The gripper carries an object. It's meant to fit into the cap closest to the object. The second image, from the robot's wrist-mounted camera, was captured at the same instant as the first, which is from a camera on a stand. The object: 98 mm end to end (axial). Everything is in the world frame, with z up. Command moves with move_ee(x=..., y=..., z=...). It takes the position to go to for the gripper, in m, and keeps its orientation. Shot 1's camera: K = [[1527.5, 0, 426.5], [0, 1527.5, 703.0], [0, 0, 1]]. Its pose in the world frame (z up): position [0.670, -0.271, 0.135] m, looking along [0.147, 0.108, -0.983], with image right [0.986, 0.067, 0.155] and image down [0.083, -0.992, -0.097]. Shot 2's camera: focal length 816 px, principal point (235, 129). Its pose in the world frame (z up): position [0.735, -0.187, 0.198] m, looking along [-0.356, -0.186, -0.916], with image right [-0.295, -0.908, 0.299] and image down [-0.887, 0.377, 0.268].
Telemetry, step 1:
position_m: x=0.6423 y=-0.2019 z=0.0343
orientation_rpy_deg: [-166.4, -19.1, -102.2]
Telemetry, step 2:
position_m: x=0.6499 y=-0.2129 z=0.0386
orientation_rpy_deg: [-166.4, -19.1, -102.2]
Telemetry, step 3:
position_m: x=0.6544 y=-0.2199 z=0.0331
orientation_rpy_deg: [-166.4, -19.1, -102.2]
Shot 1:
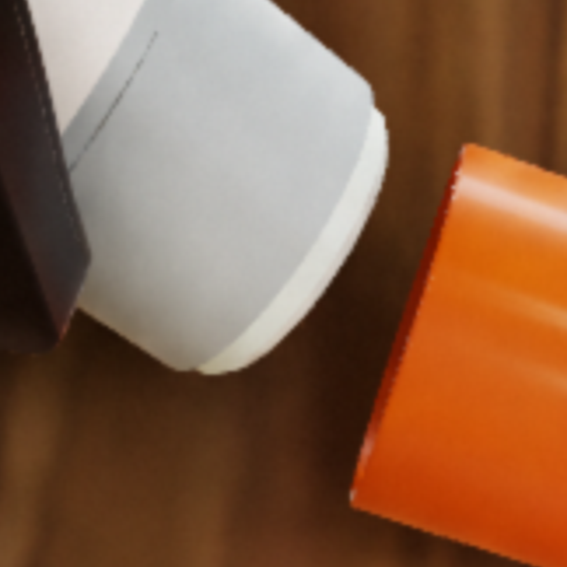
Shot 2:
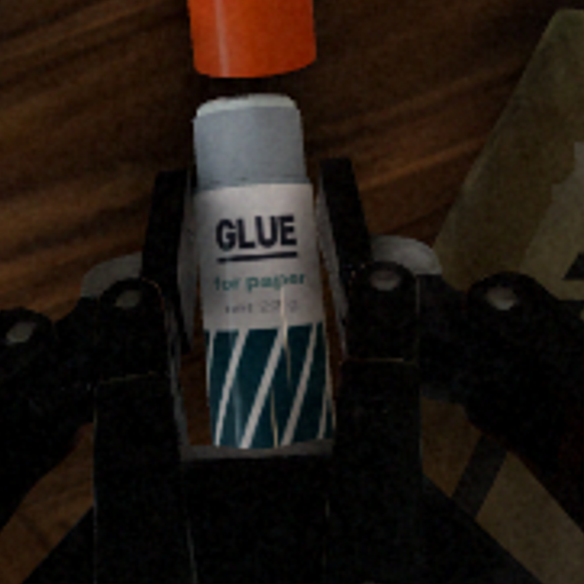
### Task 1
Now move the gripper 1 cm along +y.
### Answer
move_ee(x=0.6544, y=-0.2099, z=0.0331)

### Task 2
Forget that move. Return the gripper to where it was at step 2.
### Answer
move_ee(x=0.6499, y=-0.2129, z=0.0386)
